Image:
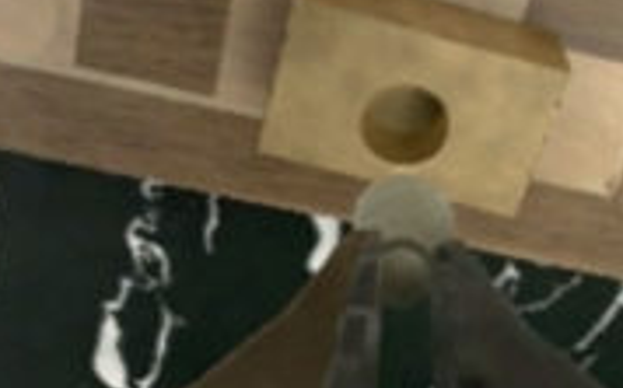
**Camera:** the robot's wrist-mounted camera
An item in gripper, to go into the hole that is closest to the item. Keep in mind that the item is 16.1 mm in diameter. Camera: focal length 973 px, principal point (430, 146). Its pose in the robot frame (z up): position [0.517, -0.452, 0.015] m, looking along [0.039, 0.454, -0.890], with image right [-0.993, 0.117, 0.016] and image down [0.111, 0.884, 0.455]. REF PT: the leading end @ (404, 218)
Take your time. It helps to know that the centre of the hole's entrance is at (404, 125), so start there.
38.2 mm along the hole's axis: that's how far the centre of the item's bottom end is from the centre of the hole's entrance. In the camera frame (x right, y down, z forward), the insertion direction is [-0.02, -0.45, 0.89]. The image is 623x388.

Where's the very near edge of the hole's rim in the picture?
(405, 84)
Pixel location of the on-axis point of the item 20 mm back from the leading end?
(401, 276)
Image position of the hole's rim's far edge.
(404, 165)
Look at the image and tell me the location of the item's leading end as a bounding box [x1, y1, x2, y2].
[354, 172, 453, 262]
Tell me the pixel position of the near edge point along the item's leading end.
(404, 172)
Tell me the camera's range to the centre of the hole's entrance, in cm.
19.2 cm
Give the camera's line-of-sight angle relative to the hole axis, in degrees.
26°
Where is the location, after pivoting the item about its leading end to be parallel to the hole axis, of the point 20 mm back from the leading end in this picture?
(402, 291)
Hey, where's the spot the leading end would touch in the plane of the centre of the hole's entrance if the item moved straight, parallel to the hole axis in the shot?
(405, 117)
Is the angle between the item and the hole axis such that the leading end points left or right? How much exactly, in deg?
Right, 1°
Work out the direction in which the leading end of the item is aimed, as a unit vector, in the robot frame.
[0.00, 0.12, -0.99]
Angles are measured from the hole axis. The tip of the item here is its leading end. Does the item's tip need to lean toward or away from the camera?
It needs to lean toward the camera.
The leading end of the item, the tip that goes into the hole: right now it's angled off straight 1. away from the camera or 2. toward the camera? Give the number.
1
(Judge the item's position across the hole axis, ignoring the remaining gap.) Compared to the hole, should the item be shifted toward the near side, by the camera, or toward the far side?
Toward the far side, 1.8 mm.
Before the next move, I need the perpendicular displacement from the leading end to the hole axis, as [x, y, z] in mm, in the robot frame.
[0.4, 1.8, 0.0]
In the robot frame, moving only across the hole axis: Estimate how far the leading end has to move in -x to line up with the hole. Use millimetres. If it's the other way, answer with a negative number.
-0.4
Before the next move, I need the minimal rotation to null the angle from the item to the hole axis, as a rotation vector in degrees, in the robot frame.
[-7, 0, 0]
